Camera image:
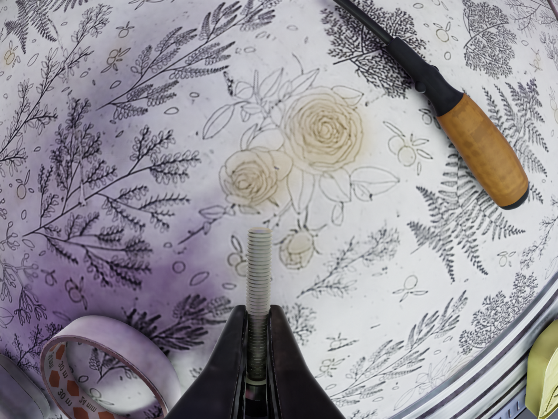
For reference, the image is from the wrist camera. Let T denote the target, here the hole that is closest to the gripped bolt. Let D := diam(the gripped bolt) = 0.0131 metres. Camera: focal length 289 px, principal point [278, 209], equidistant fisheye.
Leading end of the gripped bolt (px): [257, 390]
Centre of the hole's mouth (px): [257, 403]
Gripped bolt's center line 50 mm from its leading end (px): [259, 268]
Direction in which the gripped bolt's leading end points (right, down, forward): [-0.04, 1.00, 0.08]
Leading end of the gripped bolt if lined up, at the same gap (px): [257, 391]
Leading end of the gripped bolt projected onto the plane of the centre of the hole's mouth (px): [257, 403]
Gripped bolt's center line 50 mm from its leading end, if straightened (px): [258, 269]

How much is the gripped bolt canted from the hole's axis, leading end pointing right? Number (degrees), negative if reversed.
0

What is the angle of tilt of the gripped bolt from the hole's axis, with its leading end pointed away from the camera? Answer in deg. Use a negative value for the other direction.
-1

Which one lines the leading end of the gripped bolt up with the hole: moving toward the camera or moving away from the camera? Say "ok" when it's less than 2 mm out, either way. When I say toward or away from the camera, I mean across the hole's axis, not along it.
ok
